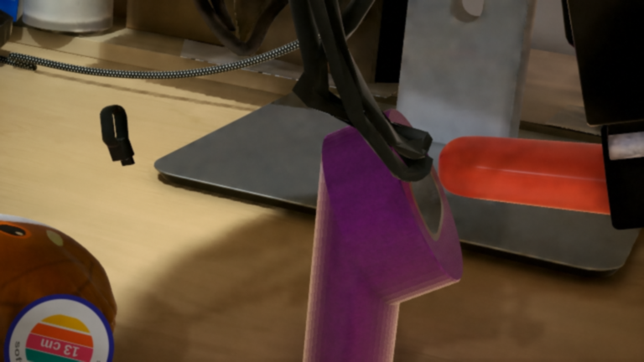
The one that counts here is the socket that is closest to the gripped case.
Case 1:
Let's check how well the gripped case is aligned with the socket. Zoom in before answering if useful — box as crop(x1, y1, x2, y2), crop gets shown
crop(314, 0, 644, 330)
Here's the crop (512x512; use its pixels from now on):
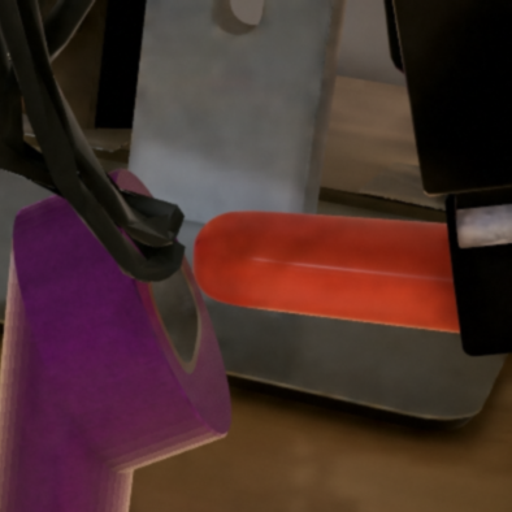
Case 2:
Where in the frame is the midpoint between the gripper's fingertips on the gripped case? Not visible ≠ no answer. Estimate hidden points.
[510, 315]
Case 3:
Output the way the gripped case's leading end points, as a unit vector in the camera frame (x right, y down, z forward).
[-0.97, -0.10, 0.21]
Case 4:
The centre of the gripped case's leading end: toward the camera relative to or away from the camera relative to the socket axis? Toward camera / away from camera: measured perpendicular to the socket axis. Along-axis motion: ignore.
Away
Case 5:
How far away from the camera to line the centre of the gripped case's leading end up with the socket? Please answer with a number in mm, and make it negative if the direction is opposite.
-21
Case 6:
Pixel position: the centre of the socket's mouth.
[175, 300]
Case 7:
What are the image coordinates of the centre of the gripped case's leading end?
[194, 252]
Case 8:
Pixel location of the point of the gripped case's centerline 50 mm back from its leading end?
[407, 272]
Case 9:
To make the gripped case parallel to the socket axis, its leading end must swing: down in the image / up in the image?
Down
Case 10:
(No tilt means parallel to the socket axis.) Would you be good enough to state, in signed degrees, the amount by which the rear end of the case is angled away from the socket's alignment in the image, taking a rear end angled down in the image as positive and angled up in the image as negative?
+27°
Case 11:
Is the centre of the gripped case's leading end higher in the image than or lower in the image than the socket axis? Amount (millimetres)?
Higher, 9 mm
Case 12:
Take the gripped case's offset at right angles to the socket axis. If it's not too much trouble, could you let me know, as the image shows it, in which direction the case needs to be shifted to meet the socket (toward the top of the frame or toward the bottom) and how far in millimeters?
Toward the bottom of the frame, 9 mm
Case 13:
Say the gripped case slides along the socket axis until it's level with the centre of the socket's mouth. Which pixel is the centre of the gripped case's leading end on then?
[177, 258]
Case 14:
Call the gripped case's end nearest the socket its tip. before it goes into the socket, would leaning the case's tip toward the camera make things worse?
yes
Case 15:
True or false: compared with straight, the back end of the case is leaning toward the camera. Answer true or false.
false
